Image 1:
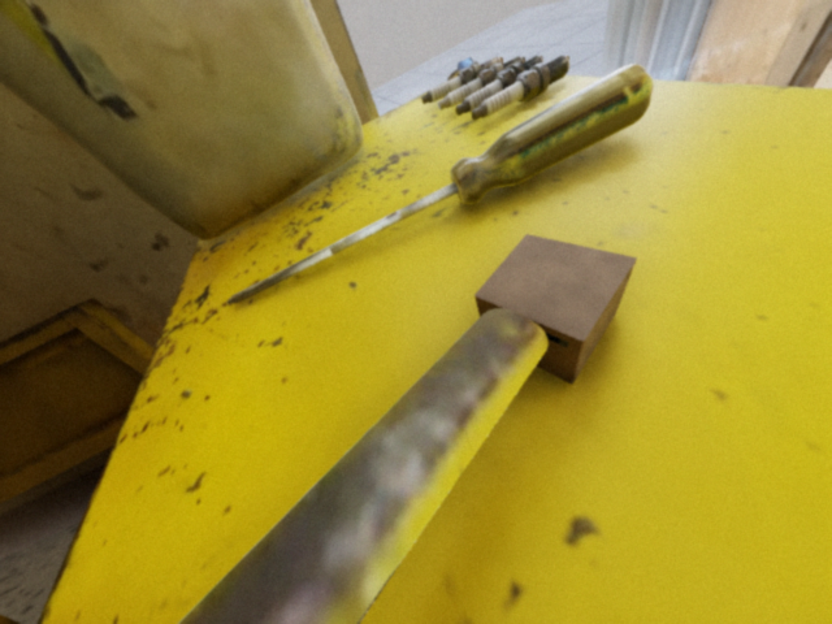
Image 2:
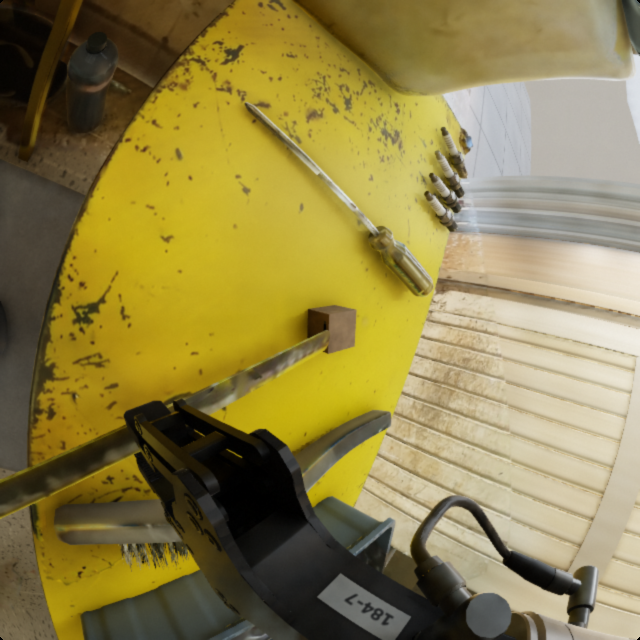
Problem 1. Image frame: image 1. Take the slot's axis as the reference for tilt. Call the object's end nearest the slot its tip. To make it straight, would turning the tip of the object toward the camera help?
Yes

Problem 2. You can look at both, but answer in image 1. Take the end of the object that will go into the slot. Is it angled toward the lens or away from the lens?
Away from the lens

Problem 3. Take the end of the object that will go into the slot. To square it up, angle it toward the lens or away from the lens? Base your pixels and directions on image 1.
Toward the lens

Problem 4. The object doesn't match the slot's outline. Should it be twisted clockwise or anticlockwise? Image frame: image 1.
anticlockwise

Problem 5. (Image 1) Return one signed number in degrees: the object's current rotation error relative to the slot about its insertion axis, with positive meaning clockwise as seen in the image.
11.1

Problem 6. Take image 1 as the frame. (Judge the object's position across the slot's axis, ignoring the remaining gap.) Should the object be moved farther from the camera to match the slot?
Yes

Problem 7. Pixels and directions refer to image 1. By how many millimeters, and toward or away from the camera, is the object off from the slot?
6.9 mm toward the camera.
